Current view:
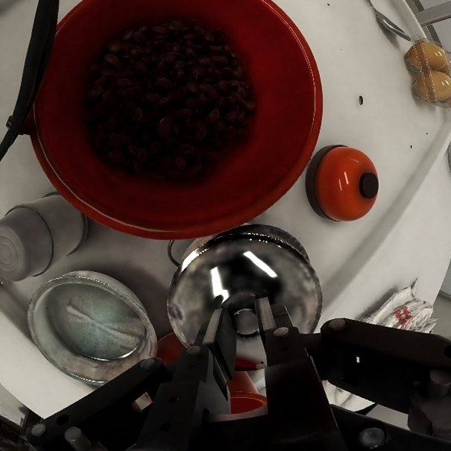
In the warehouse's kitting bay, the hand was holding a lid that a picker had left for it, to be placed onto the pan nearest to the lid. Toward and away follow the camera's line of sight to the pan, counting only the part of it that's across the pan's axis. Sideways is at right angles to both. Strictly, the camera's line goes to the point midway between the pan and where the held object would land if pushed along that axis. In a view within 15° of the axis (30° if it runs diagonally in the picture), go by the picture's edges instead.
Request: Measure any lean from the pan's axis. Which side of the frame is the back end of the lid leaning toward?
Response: Left
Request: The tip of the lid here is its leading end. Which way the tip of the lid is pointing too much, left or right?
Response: It points too much to the right.
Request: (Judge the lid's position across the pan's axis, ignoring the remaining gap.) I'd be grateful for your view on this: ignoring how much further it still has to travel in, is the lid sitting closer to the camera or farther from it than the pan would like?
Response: closer
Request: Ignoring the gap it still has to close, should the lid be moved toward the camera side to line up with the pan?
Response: No
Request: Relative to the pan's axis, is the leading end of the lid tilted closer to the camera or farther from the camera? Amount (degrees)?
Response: farther, 16°
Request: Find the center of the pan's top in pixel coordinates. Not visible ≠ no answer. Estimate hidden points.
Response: [250, 298]
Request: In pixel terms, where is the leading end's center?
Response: [245, 311]
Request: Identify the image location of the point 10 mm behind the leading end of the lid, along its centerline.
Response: [246, 319]
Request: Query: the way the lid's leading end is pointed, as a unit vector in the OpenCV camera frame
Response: [-0.01, -0.08, 1.00]
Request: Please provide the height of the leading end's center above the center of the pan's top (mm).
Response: 18 mm
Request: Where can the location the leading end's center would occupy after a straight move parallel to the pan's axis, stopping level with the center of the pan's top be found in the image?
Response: [234, 296]
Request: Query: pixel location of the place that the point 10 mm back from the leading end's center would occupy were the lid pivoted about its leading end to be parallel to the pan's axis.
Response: [252, 320]
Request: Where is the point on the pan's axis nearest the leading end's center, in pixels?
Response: [262, 312]
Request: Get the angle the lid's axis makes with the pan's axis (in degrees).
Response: 20°
